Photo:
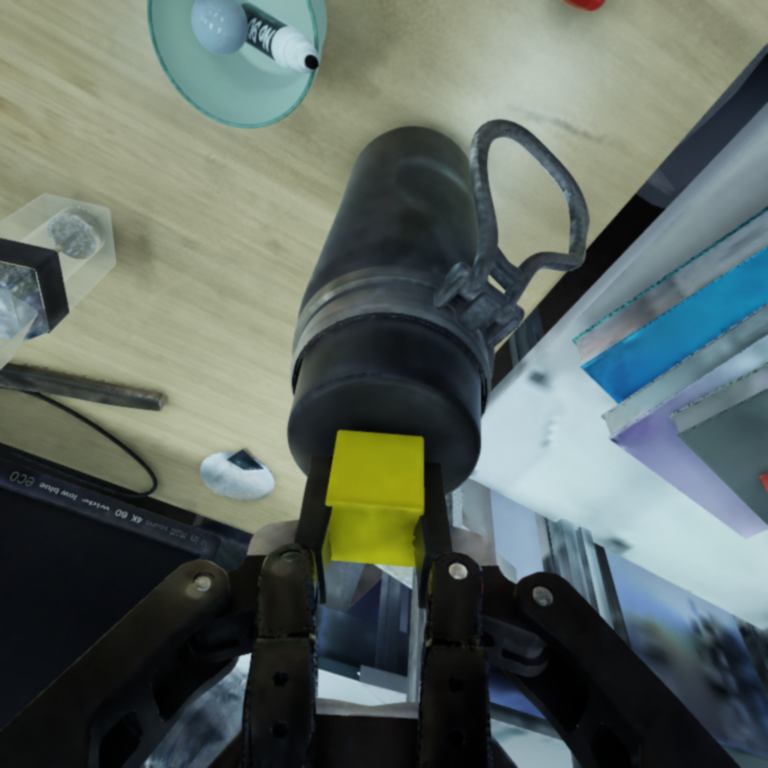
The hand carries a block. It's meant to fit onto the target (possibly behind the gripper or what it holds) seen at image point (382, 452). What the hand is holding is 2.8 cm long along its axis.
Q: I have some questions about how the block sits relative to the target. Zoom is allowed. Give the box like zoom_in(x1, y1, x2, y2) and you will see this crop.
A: zoom_in(230, 260, 560, 590)
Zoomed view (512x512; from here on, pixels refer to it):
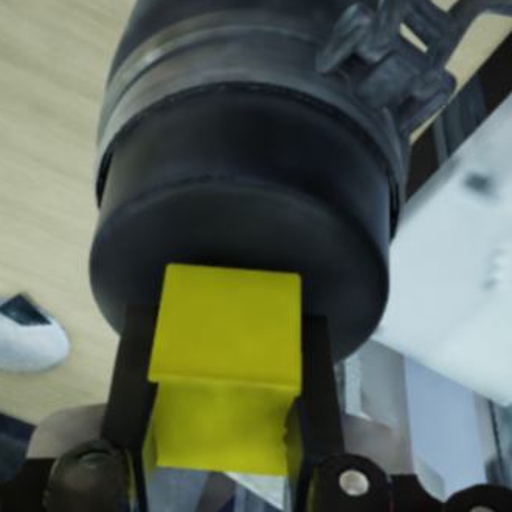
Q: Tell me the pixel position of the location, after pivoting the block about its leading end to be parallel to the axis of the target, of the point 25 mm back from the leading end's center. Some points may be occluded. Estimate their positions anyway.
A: (221, 415)
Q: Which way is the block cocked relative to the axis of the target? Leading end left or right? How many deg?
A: 0°
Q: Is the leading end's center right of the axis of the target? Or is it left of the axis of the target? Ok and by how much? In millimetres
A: 0 mm
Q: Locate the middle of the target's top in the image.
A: (236, 297)
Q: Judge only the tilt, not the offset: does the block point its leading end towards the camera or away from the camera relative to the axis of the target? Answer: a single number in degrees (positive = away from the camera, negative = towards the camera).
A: 1
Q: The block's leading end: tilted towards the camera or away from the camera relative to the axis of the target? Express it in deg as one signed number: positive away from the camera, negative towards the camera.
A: 1
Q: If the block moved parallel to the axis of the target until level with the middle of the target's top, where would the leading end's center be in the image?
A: (234, 296)
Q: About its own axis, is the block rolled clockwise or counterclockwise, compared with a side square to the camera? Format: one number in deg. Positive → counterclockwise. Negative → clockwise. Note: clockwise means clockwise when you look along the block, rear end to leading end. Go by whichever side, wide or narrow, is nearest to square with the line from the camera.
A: 3
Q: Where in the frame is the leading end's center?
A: (232, 313)
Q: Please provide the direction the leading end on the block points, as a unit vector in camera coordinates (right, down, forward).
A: [0.07, -0.62, 0.78]
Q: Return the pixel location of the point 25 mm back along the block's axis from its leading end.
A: (222, 414)
